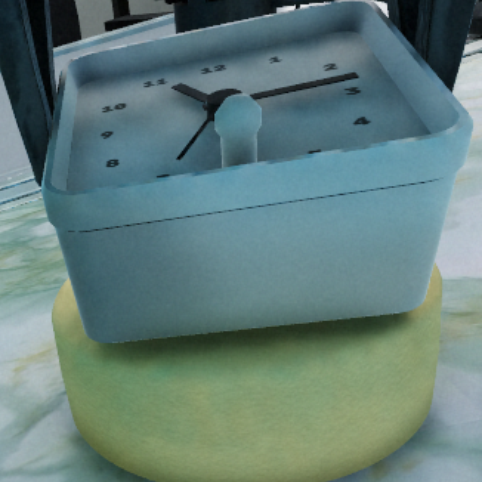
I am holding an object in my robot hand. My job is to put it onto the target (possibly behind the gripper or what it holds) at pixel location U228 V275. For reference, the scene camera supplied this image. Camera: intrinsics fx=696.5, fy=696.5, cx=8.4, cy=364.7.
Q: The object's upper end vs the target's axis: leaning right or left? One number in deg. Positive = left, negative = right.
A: -1
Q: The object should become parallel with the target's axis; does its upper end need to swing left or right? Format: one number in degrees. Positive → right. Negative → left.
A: -1
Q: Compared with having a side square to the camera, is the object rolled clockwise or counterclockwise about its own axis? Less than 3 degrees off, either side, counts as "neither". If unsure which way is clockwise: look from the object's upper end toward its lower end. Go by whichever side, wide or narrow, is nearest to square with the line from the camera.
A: counterclockwise
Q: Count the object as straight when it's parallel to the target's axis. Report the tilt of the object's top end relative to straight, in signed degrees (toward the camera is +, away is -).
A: +12°
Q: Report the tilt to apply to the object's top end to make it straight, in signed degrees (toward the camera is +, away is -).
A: -12°
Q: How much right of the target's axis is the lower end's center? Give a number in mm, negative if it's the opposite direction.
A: +0.9
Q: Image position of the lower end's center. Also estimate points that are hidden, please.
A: (229, 240)
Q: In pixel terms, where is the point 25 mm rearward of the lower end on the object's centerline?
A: (226, 155)
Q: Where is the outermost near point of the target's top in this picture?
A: (235, 371)
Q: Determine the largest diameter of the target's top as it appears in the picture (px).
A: 387
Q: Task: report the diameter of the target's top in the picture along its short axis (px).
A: 159
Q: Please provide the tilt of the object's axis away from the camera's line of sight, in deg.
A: 56
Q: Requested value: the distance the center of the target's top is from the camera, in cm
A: 20.5 cm
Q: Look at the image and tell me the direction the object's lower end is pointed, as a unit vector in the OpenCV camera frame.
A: [0.24, 0.72, 0.65]
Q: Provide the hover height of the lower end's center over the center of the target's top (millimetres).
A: 10.5
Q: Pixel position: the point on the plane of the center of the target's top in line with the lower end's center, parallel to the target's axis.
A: (232, 276)
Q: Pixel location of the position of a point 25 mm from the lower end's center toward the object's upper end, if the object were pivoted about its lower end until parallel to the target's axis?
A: (223, 148)
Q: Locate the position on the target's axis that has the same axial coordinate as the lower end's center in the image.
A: (226, 240)
